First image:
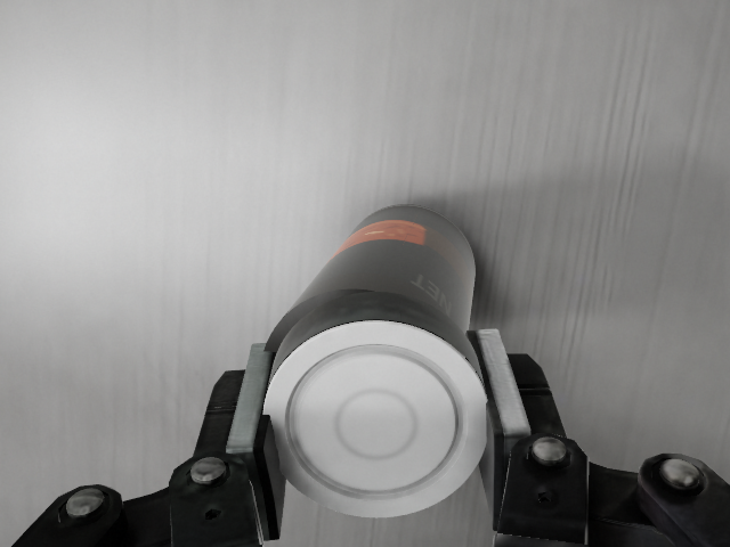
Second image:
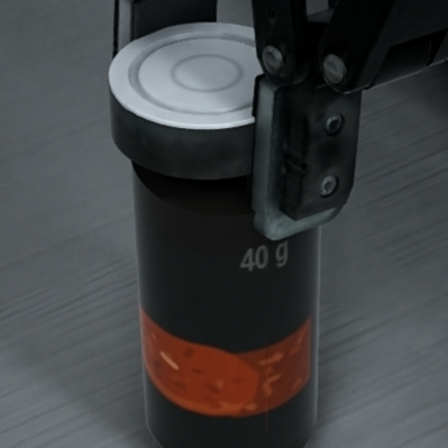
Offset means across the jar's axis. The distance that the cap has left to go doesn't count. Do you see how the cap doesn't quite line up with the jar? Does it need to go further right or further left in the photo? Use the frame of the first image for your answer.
It needs to go further left.
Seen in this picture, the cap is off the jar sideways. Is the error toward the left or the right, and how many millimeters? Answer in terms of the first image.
Toward the right, 3 mm
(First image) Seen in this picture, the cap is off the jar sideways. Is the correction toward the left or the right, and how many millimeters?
Toward the left, 3 mm
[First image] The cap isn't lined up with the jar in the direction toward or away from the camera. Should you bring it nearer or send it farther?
Farther
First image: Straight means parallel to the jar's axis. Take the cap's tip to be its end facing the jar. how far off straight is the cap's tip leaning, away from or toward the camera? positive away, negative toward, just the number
-3°
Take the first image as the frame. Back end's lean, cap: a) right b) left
a
